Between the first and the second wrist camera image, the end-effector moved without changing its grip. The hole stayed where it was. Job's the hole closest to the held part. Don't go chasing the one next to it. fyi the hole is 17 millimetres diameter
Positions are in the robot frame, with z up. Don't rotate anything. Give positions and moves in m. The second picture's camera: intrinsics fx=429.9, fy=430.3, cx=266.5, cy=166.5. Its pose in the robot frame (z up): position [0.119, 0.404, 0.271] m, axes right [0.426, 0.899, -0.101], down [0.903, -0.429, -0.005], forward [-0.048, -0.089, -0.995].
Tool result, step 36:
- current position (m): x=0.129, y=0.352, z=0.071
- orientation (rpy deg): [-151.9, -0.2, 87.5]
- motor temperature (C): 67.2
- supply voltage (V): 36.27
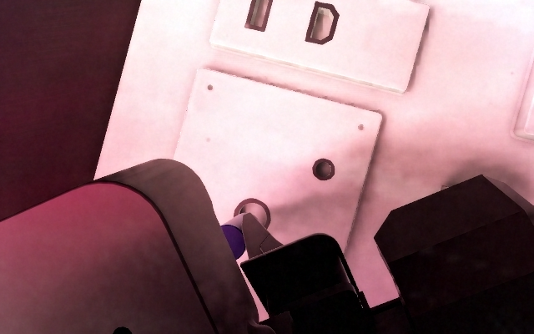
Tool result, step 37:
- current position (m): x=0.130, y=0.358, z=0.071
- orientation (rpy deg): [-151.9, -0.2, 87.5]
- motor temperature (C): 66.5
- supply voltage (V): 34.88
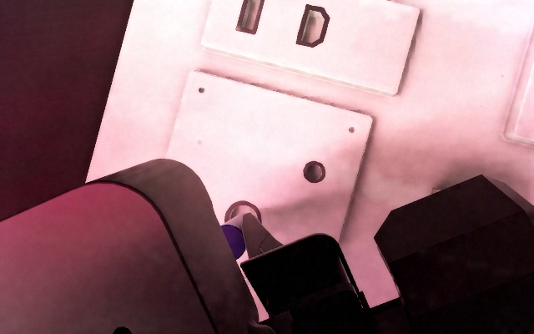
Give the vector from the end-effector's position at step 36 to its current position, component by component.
x=0.001, y=0.006, z=0.000

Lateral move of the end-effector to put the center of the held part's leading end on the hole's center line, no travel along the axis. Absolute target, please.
x=0.126, y=0.355, z=0.071

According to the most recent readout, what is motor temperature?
66.5 C
